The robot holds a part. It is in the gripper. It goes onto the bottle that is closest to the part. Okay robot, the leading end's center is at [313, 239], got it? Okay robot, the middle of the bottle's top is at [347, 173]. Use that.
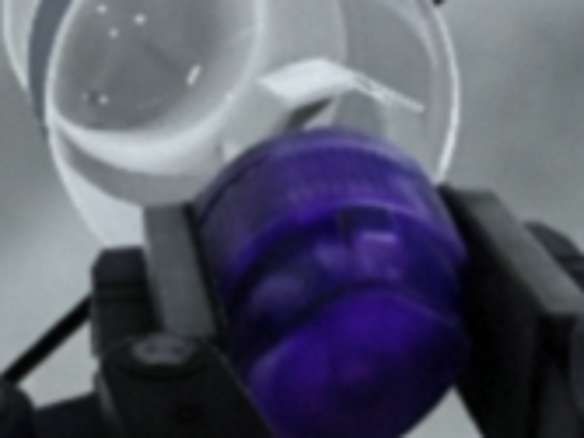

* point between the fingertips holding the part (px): [311, 267]
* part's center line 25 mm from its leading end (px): [355, 362]
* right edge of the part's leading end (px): [441, 241]
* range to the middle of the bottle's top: 18.3 cm
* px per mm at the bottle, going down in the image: 7.2
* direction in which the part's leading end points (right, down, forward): [0.01, -0.49, 0.87]
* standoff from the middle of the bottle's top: 15.0 mm
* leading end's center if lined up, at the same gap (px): [384, 199]
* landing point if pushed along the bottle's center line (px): [282, 210]
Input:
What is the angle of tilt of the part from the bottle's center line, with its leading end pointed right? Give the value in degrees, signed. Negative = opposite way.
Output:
4
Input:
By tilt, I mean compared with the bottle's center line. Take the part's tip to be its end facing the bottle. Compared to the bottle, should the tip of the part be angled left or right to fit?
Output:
Left.
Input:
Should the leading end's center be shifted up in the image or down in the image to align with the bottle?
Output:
up
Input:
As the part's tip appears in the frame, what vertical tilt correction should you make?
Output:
Tip tilted down
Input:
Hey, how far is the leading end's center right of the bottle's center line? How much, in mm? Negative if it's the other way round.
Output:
-8.9
